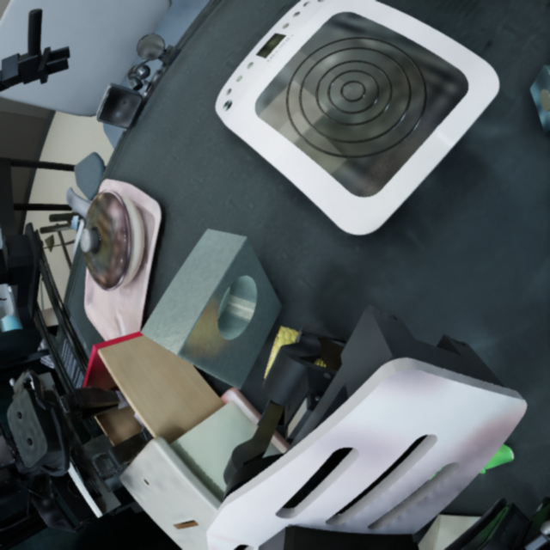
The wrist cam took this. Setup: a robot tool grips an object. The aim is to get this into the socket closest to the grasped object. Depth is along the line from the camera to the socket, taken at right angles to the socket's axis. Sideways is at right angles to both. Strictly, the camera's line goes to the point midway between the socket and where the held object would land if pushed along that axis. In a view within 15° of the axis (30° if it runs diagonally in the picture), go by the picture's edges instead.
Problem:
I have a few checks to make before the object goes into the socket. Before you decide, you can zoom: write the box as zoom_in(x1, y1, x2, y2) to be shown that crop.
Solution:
zoom_in(150, 280, 340, 470)
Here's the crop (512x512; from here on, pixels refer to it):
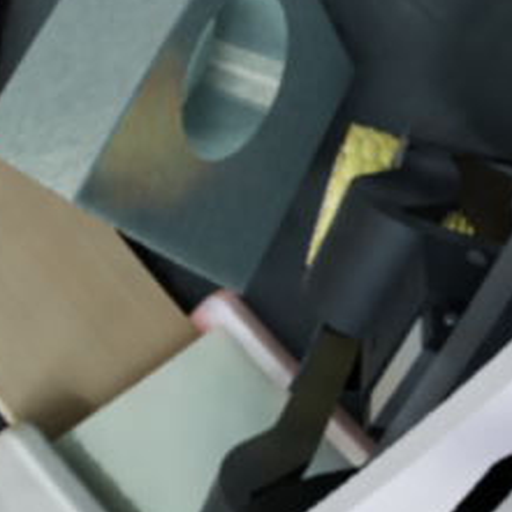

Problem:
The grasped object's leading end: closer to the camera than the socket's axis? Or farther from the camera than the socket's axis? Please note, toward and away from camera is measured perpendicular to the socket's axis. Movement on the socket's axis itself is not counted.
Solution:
farther

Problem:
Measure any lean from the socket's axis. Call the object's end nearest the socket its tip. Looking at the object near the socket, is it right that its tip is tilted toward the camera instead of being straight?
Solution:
Yes

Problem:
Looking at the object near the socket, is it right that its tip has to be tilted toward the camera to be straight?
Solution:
No

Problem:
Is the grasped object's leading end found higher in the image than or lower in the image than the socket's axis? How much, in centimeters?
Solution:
lower, 1.99 cm

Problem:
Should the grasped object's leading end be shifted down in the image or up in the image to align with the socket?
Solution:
up
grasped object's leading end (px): (324, 204)
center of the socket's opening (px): (238, 75)
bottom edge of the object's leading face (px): (300, 285)
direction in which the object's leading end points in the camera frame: [-0.96, -0.26, 0.08]
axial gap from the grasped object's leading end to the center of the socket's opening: 2.59 cm
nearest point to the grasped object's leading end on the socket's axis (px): (339, 111)
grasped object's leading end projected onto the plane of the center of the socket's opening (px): (229, 164)
